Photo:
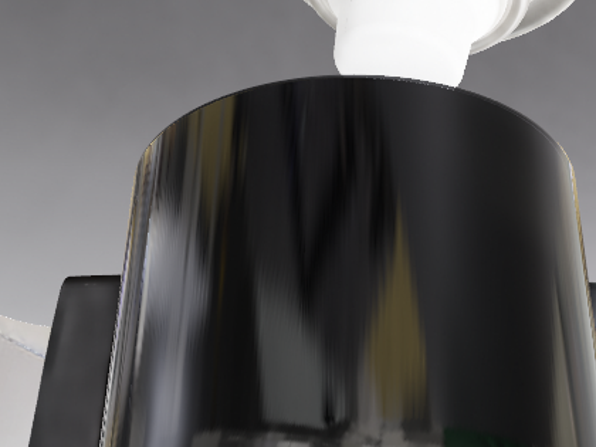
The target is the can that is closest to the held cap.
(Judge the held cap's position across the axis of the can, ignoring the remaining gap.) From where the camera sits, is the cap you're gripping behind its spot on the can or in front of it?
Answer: Behind
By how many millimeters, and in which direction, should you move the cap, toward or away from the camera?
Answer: 1 mm toward the camera
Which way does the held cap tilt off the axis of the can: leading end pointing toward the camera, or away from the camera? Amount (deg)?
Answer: away, 3°
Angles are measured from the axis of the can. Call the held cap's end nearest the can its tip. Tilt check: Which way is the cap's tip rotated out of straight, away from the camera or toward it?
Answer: The tip is rotated 3° away from the camera.
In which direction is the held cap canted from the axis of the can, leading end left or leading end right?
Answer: left
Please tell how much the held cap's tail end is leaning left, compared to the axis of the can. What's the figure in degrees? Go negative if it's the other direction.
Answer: -10
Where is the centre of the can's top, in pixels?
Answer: (396, 69)
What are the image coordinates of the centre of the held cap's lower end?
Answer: (352, 204)
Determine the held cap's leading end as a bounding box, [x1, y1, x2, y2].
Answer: [133, 73, 574, 295]
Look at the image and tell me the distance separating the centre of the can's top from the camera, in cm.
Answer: 12.8 cm
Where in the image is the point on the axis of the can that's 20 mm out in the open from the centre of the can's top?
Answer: (371, 201)
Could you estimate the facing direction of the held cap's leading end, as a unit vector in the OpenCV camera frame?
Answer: [0.02, -0.82, 0.58]
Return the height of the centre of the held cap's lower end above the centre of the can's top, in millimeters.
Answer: 21 mm
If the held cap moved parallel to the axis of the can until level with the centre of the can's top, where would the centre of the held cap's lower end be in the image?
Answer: (380, 69)
